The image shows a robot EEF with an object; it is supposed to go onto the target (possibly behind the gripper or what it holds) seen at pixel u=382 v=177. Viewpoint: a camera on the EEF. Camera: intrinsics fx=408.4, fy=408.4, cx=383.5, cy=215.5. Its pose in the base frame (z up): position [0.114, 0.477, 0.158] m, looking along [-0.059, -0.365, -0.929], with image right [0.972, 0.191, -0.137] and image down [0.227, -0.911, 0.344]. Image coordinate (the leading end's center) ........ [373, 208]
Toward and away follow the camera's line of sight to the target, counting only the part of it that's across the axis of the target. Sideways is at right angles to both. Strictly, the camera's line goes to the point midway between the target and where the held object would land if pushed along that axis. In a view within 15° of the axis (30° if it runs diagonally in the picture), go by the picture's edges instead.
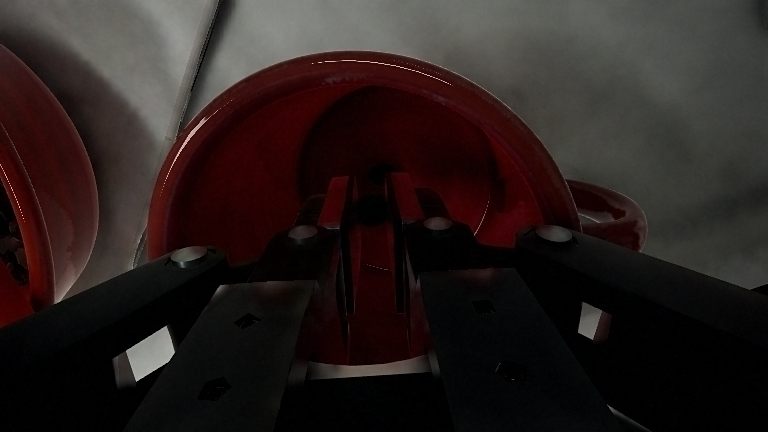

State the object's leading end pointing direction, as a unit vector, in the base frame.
[-0.06, -0.18, -0.98]
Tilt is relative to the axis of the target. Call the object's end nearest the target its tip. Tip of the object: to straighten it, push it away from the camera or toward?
Toward
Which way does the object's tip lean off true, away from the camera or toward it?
Away
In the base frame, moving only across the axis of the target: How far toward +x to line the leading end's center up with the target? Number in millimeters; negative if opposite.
-2
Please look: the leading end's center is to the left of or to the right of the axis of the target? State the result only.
right
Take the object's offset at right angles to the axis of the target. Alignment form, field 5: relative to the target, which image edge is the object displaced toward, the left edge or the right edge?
Right edge
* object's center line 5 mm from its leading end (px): [372, 211]
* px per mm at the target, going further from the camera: 2.6
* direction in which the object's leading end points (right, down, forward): [0.05, -0.18, 0.98]
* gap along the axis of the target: 34 mm
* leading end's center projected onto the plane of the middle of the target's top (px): [388, 177]
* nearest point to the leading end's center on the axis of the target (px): [365, 207]
